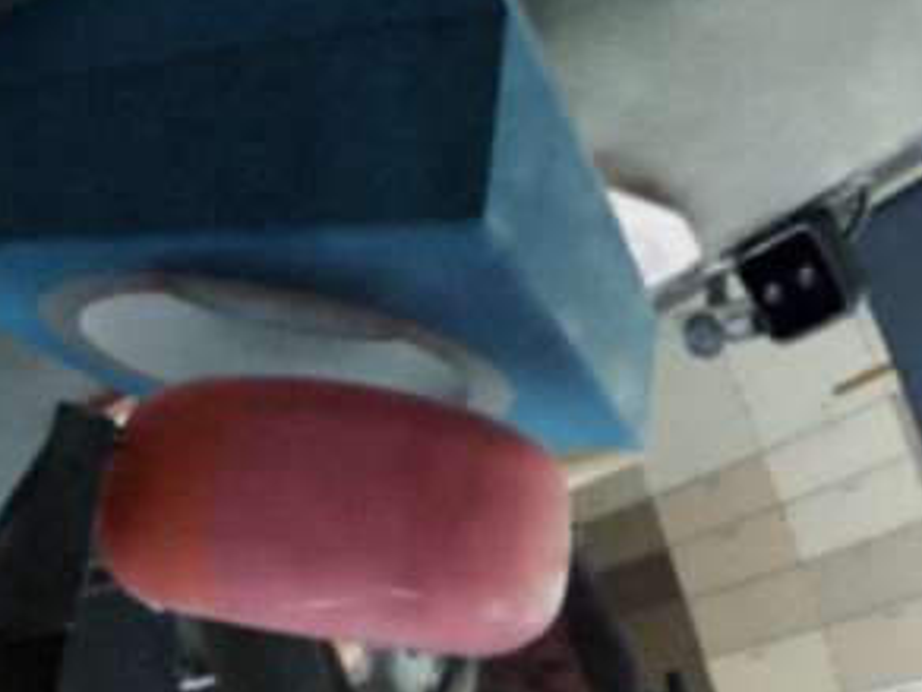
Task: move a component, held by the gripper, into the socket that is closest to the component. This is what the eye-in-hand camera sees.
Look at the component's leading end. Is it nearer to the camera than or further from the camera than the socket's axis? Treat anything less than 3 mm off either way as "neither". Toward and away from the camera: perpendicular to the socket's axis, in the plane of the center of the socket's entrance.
nearer
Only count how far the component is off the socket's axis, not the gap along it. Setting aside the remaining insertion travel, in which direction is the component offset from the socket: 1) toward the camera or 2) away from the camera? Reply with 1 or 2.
1
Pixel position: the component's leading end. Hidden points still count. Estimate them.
(350, 428)
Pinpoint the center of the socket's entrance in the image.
(273, 367)
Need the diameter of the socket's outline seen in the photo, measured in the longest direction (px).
398 px
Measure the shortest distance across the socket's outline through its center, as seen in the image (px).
105 px
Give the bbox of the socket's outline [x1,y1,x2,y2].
[79, 292, 469, 422]
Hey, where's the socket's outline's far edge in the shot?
(270, 410)
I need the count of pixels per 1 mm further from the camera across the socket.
1.6
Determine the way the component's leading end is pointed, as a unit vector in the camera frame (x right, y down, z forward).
[0.16, -0.92, 0.37]
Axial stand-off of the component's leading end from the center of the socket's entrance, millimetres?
14 mm
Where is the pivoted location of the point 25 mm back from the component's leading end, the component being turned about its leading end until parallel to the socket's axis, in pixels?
(315, 620)
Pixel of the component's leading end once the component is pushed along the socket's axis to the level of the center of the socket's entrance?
(368, 324)
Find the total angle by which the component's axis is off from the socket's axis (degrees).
1.3°
